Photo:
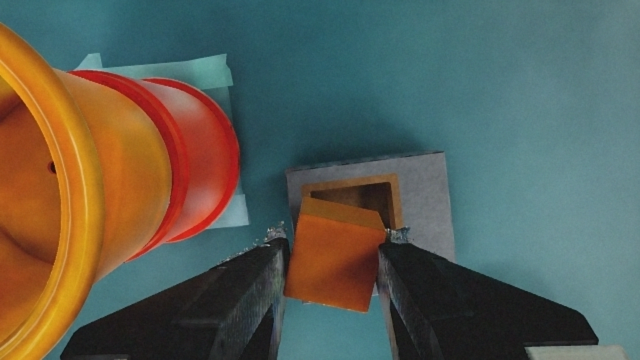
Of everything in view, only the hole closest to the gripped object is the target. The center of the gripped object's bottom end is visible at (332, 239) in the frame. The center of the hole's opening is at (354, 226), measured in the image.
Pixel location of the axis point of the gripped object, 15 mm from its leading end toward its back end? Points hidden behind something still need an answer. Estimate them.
(333, 253)
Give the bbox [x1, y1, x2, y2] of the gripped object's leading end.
[287, 195, 378, 283]
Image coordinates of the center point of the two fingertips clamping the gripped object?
(331, 255)
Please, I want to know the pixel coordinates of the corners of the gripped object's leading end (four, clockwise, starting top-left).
(303, 195), (378, 211), (361, 283), (287, 268)
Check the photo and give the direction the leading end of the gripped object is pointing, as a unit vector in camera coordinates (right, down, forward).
[0.01, -0.16, 0.99]
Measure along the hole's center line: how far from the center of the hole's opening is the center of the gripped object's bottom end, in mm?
Can't tell exactly when looking along the axis: about 0 to 13 mm. A side view would help.
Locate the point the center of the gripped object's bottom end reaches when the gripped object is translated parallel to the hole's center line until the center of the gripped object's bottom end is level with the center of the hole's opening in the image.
(332, 235)
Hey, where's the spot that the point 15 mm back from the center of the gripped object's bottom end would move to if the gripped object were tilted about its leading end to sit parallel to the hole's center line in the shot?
(334, 249)
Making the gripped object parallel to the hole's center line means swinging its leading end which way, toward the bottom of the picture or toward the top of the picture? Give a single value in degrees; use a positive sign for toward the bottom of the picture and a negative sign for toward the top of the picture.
5
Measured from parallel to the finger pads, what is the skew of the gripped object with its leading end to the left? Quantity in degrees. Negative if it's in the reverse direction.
1
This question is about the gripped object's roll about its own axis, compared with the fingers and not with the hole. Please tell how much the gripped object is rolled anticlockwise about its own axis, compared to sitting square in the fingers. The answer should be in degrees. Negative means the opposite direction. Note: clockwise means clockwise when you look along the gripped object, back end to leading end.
-15
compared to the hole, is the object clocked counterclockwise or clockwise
clockwise
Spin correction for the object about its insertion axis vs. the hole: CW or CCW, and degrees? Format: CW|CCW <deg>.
CCW 19
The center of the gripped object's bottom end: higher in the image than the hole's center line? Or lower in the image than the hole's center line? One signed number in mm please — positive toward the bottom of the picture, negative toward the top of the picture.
3.0
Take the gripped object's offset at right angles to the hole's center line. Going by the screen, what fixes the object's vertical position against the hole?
Bring it higher
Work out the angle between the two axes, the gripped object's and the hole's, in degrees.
5
